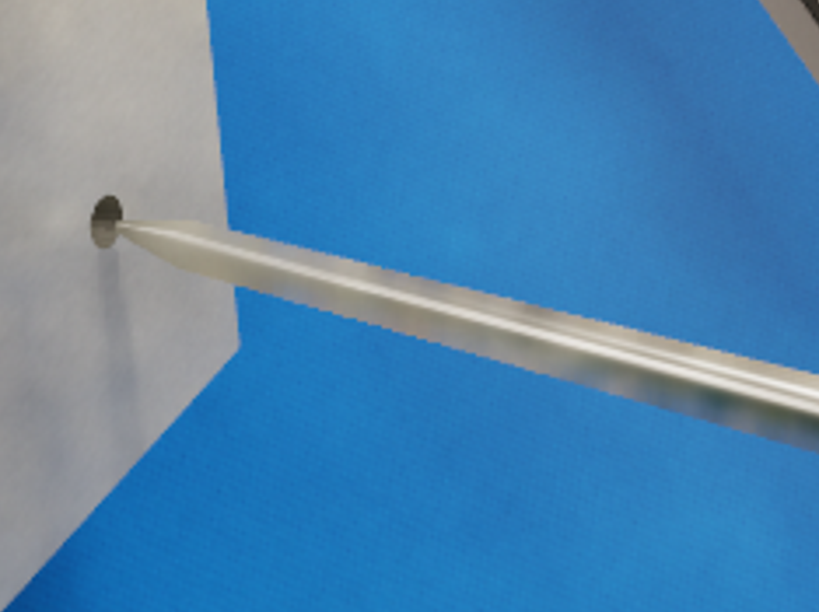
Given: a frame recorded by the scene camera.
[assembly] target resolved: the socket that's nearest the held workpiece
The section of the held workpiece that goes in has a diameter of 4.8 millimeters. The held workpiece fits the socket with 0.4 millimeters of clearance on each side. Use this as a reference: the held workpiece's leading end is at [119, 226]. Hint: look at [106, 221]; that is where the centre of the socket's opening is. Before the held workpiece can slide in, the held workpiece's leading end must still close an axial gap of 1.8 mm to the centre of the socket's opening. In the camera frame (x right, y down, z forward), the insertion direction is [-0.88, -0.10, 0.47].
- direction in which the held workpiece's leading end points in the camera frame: [-0.78, -0.16, 0.61]
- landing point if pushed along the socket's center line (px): [104, 224]
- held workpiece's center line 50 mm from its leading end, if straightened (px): [656, 306]
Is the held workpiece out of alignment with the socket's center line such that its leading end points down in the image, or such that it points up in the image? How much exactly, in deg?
up, 5.1 degrees
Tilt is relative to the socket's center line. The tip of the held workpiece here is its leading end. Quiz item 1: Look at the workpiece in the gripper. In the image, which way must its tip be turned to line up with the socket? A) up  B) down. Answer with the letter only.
B
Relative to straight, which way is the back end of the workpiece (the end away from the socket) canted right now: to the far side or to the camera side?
Camera side
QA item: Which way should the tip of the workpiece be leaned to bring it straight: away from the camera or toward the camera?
The tip should be leaned 9.3° toward the camera.
